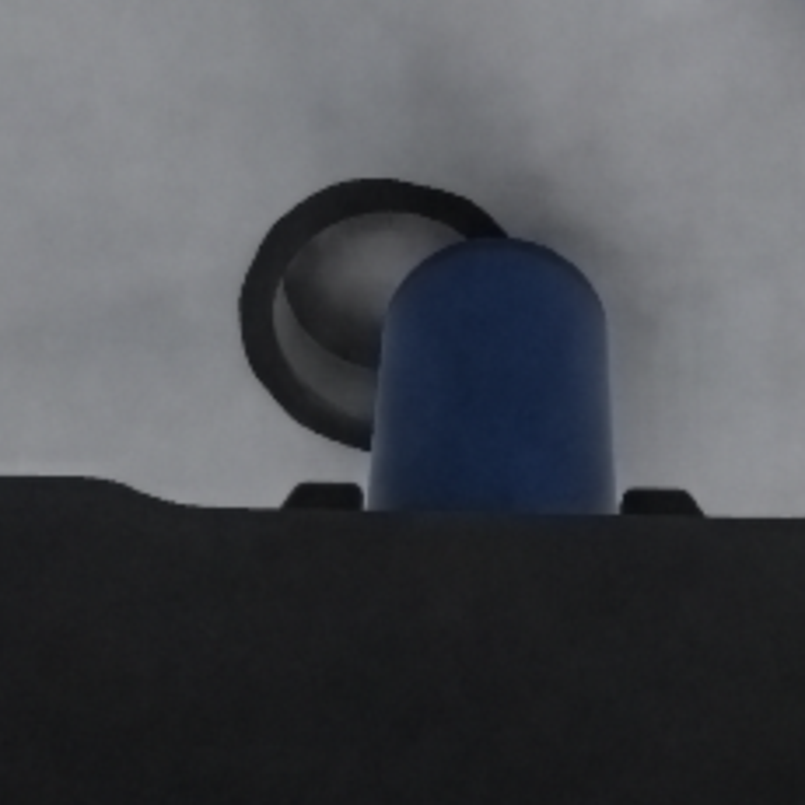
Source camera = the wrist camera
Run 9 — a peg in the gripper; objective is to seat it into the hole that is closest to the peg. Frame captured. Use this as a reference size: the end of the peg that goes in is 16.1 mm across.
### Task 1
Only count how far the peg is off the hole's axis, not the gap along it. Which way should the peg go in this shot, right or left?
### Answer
It should go left.

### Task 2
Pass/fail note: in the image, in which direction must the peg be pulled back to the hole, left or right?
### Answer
Left

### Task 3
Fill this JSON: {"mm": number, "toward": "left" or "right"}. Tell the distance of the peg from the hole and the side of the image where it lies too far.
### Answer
{"mm": 8, "toward": "right"}

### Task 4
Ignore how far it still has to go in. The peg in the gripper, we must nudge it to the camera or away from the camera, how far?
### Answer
Away from the camera, 2 mm.
